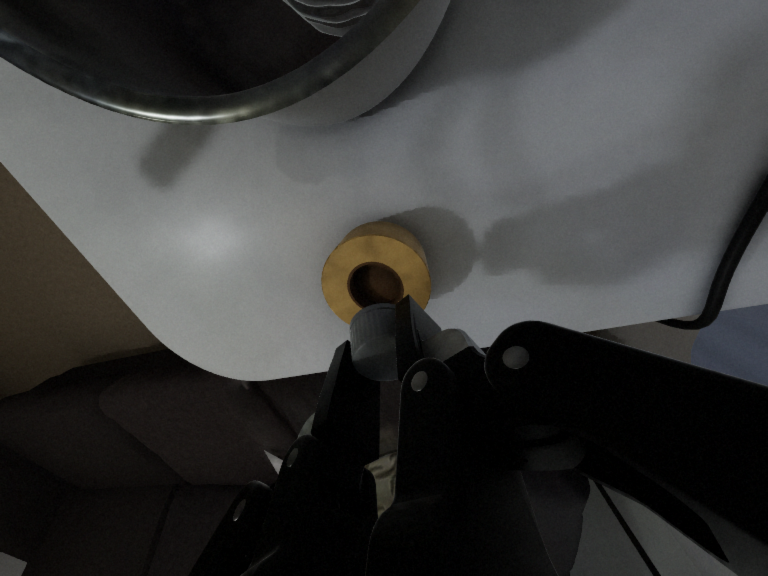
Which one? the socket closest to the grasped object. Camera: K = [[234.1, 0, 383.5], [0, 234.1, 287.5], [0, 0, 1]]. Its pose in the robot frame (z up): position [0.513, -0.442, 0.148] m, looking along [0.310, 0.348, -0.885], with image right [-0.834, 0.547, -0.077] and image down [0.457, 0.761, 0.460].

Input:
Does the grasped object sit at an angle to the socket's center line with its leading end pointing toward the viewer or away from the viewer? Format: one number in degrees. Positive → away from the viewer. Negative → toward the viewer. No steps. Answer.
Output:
-9

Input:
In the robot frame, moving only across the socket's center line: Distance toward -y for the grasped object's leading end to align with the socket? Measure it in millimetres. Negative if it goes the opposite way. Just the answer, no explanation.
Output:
3.9

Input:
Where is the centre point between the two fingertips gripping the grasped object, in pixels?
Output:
[385, 336]

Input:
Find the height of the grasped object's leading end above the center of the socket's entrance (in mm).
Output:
35.2

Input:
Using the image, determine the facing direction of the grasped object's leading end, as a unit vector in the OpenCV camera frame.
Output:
[-0.16, -0.61, 0.78]

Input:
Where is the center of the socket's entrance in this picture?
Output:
[375, 289]

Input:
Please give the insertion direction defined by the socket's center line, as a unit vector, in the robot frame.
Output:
[0.00, 0.00, -1.00]

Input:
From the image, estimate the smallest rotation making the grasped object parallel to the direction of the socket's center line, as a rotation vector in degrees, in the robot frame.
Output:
[16, 5, 0]

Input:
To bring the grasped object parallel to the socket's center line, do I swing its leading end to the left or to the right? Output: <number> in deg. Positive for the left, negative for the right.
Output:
-15

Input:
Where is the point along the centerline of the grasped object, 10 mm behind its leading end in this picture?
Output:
[386, 346]

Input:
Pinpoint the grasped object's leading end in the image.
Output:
[382, 328]

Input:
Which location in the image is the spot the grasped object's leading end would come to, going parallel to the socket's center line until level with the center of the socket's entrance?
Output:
[387, 289]

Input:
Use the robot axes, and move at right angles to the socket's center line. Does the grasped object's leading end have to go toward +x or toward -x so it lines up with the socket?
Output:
+x
